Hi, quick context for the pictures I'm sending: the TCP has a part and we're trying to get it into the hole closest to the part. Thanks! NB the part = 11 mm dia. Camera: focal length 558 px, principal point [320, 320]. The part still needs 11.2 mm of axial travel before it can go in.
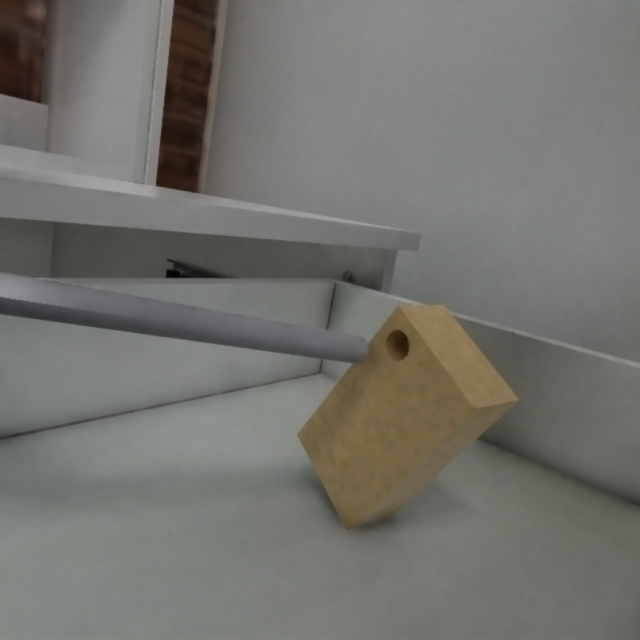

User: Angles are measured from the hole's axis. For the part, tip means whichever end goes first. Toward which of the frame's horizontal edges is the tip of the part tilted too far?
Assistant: Toward the bottom edge
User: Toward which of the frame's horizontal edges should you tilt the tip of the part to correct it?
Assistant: Toward the top edge
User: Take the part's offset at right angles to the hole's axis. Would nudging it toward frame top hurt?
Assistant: No
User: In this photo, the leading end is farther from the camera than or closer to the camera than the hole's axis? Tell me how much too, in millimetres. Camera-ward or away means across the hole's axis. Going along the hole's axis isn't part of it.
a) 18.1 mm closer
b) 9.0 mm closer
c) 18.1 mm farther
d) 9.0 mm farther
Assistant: d
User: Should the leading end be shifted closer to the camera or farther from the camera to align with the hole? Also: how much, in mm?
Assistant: Closer, 9.0 mm
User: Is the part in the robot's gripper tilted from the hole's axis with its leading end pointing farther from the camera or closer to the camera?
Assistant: Closer
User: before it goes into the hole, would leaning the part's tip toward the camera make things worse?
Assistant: yes
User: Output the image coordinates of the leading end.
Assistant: [361, 350]
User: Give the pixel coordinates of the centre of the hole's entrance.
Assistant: [397, 345]
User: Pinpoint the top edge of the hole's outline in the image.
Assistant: [396, 329]
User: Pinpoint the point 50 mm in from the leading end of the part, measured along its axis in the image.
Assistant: [250, 332]
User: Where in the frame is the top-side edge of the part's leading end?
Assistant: [362, 336]
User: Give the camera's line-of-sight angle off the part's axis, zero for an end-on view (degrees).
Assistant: 50°
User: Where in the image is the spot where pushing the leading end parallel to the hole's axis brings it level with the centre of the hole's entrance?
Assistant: [380, 349]
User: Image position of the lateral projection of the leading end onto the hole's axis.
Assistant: [377, 346]
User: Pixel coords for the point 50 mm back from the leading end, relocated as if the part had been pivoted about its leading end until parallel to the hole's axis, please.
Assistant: [255, 357]
